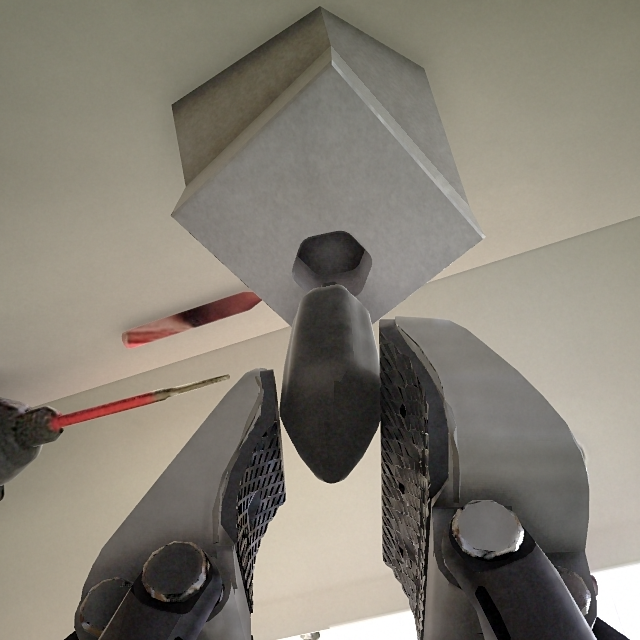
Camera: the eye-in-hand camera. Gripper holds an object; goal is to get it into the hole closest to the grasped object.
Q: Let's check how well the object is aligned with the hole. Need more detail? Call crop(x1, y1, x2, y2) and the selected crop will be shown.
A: crop(160, 160, 550, 550)
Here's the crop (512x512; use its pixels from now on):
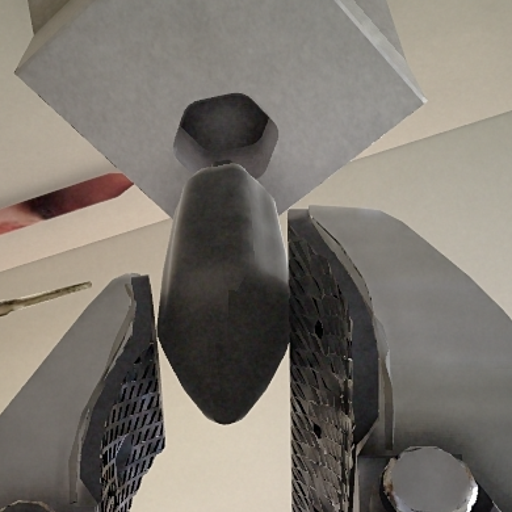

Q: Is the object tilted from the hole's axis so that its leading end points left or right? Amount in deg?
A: 0°

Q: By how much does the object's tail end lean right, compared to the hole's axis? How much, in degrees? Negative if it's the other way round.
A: 0

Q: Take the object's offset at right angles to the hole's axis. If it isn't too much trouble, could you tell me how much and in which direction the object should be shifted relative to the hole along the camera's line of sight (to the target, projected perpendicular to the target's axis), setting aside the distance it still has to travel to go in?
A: 3 mm toward the camera

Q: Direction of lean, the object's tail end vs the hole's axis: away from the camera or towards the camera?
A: Away

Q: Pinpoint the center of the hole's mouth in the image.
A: [225, 141]

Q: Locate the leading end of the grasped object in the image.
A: [224, 172]

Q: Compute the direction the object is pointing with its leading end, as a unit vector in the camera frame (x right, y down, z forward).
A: [0.01, -0.57, 0.83]

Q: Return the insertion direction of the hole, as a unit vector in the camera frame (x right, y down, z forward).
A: [0.00, -0.49, 0.87]

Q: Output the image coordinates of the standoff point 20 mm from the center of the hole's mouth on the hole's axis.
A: [226, 194]

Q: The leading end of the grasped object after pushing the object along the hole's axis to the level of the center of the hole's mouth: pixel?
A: [223, 156]
